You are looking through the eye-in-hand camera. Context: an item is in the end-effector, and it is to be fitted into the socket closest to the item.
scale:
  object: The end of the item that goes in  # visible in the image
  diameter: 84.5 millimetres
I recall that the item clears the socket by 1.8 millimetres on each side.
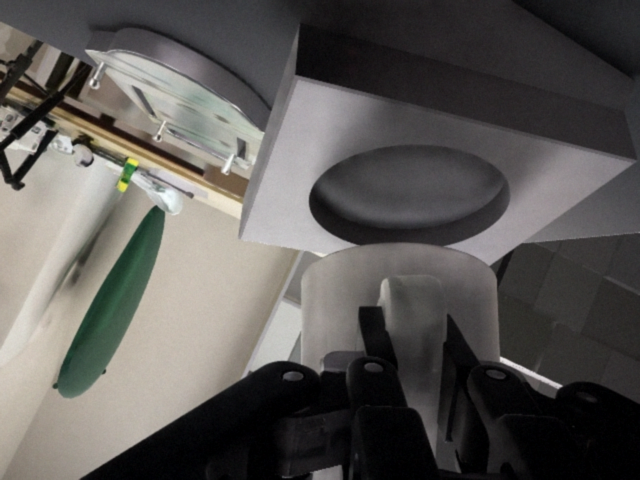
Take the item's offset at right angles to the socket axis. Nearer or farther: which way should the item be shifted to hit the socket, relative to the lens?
Nearer
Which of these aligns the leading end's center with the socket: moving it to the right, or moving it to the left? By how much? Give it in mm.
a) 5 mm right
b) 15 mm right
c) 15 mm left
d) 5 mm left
a
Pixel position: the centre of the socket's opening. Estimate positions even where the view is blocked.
[406, 206]
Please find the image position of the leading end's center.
[396, 284]
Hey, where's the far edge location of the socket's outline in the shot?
[407, 250]
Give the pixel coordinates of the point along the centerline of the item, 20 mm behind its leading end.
[397, 327]
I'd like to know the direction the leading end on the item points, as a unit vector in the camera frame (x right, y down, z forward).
[0.05, -0.89, 0.45]
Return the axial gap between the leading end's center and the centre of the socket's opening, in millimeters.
32
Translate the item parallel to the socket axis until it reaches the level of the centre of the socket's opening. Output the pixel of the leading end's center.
[395, 221]
